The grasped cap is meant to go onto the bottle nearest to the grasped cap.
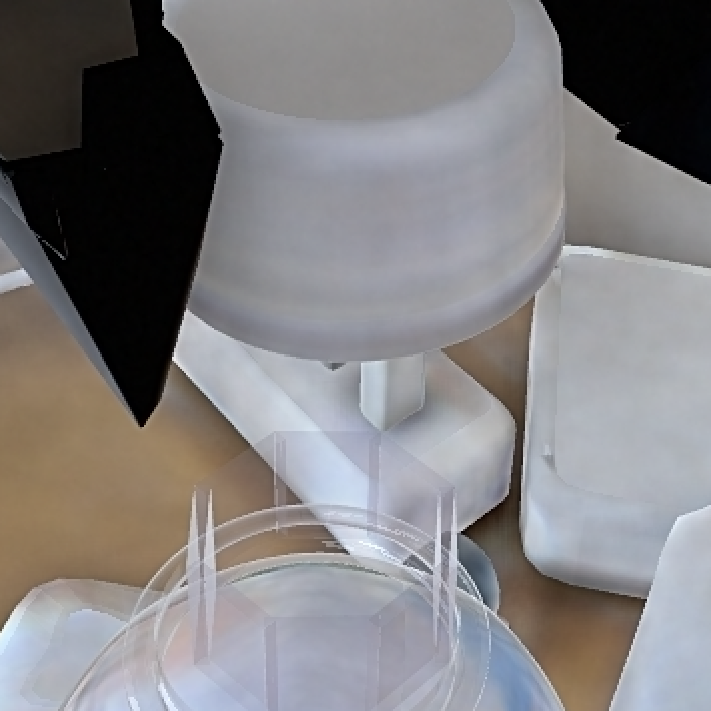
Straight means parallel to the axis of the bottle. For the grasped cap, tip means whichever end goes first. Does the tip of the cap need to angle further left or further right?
Further left
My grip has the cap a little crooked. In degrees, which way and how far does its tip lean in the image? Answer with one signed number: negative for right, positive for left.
-4.3°
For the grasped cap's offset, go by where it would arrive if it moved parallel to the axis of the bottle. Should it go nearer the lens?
No
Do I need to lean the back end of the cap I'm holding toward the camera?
Yes.
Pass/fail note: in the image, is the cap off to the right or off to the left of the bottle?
Off to the right
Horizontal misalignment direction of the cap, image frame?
right
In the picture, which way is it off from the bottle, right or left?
right
